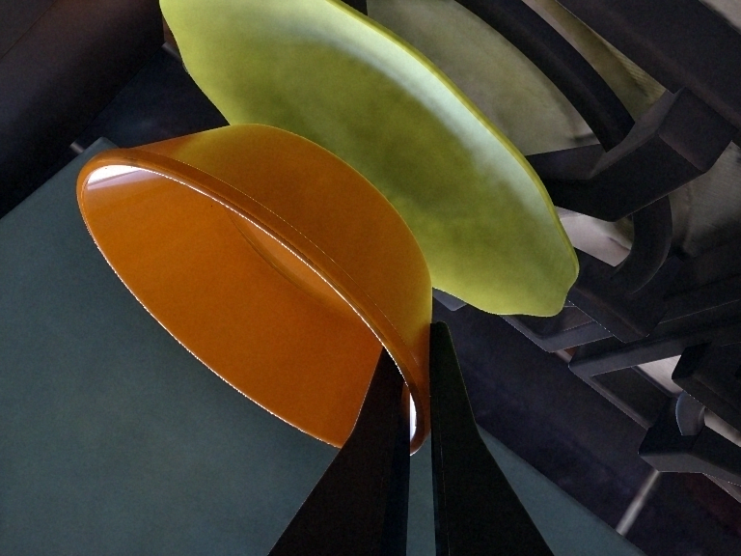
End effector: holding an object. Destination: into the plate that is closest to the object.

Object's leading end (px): (322, 225)
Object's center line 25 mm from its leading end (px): (247, 316)
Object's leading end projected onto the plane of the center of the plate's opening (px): (364, 172)
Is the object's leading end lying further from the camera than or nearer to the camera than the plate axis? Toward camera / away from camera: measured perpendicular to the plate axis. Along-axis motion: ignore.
Further
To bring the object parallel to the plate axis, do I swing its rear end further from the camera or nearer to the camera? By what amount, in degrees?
Further, 11 deg
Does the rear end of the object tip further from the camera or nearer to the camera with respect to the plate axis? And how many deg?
Nearer, 11 deg
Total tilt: 11 deg
